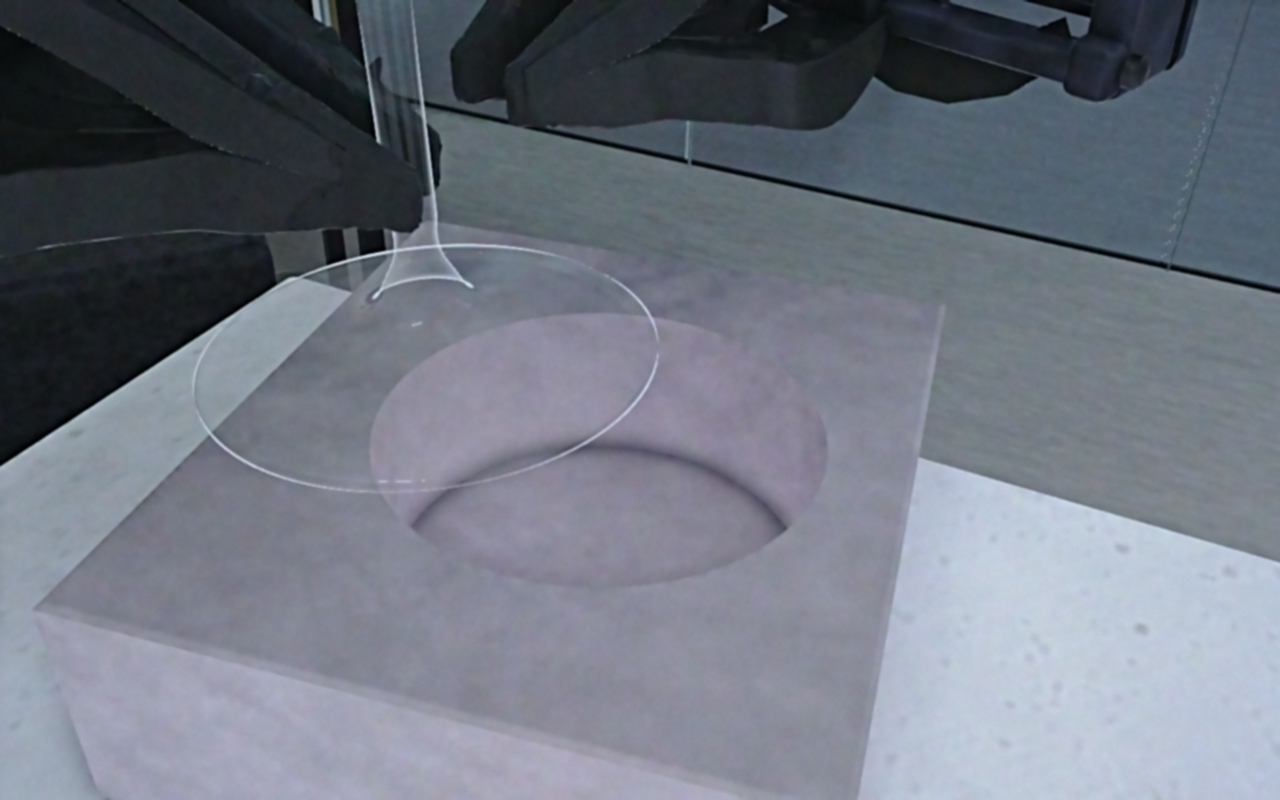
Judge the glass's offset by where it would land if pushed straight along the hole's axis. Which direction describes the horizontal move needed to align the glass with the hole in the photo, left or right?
Right

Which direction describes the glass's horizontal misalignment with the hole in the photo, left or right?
Left

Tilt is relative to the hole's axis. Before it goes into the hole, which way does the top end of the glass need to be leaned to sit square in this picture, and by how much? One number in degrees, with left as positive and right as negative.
-3°

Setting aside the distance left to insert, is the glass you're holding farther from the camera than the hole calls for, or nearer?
Farther

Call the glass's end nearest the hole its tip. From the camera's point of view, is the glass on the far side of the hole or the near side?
The far side

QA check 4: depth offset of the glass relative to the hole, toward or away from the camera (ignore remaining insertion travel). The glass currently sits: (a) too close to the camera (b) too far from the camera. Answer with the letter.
b
